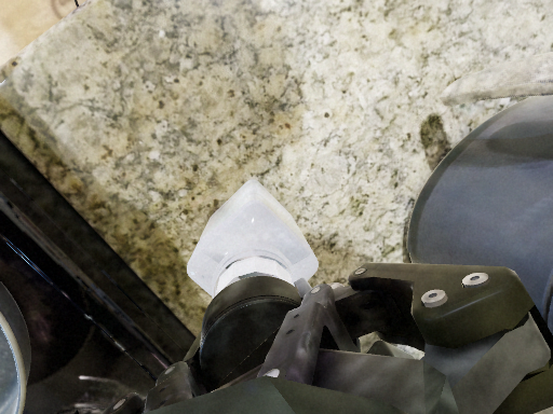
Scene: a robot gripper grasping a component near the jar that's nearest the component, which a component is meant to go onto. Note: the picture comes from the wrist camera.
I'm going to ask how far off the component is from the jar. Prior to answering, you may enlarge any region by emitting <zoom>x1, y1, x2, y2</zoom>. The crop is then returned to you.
<zoom>170, 230, 330, 390</zoom>
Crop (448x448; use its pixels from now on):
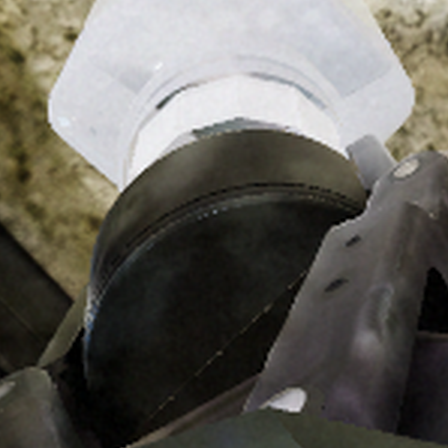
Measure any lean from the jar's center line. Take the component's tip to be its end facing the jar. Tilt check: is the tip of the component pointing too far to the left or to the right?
left
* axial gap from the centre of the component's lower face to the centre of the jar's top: 12 mm
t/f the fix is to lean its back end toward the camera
true
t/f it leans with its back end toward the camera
false
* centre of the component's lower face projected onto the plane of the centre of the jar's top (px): [241, 218]
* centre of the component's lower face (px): [243, 258]
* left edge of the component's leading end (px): [91, 281]
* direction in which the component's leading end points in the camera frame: [-0.19, -0.28, 0.94]
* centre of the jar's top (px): [240, 220]
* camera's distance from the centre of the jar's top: 15.9 cm
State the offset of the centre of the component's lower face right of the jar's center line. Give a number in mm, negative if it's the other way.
0
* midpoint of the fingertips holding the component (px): [254, 246]
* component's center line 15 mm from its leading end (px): [255, 321]
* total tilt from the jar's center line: 6°
